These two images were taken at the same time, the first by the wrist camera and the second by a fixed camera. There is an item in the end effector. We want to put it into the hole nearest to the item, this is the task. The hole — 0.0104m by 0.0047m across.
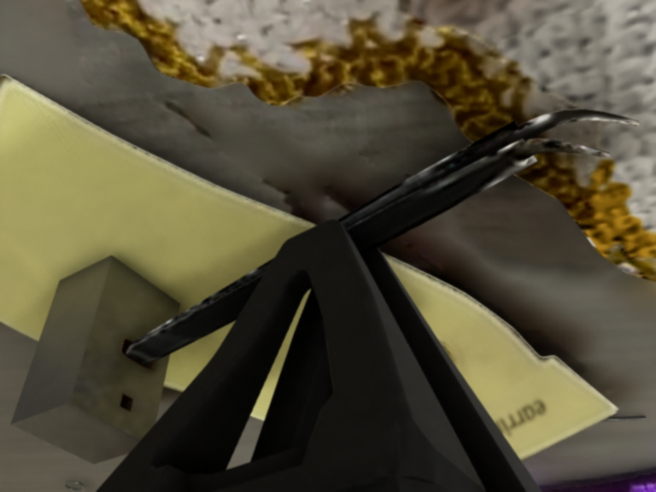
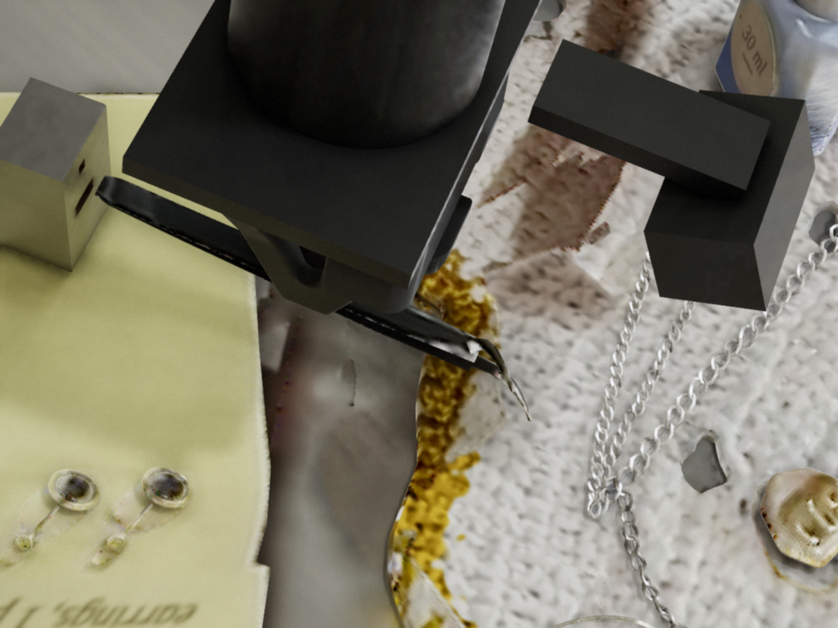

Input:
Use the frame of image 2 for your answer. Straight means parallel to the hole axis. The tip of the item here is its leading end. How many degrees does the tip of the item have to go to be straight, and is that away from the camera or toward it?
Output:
7°, away from the camera
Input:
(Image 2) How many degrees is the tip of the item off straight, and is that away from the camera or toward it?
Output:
7°, toward the camera
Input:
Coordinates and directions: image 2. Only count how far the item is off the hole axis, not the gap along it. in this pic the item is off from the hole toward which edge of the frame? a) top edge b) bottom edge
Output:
a
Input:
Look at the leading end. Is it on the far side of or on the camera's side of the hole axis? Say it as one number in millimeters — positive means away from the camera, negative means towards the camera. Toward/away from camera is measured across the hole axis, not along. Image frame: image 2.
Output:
-1
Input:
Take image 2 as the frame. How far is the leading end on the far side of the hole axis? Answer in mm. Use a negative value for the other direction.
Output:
-1
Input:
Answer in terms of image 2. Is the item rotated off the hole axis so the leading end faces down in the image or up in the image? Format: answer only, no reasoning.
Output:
up
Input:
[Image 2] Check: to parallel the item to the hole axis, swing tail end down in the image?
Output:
no
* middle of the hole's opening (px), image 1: [138, 354]
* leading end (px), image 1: [135, 356]
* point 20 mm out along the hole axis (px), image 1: [195, 332]
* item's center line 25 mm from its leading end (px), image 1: [210, 315]
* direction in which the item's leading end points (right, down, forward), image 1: [-0.81, 0.44, 0.38]
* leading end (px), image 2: [100, 185]
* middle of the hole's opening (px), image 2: [84, 197]
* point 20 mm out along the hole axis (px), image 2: [155, 223]
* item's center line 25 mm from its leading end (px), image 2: [187, 225]
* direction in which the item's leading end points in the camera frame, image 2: [-0.91, -0.42, -0.01]
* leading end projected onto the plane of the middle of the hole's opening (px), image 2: [89, 181]
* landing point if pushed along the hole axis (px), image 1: [126, 359]
